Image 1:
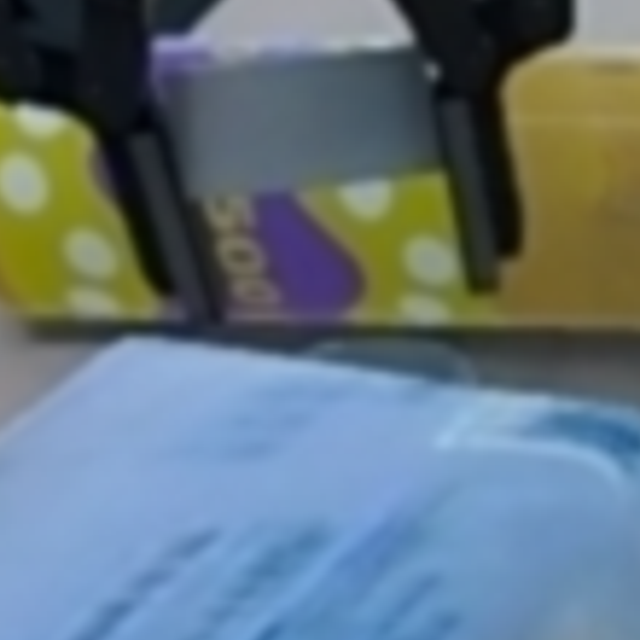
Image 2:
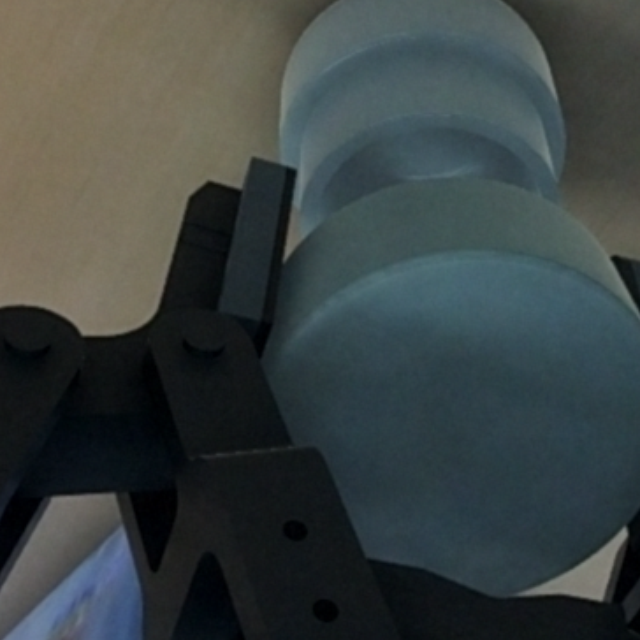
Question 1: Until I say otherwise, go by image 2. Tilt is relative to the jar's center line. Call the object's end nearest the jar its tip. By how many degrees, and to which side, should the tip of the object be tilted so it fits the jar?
3° to the right
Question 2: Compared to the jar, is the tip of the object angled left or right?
Left.
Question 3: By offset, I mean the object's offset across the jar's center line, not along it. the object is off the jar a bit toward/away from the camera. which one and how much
toward, 5.3 mm
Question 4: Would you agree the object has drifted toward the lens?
Yes
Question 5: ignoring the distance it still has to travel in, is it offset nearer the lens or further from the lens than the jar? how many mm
nearer the lens, 5.3 mm
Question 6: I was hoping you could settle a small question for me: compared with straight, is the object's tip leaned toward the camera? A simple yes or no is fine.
No
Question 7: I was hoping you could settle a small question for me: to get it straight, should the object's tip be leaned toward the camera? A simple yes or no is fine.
Yes
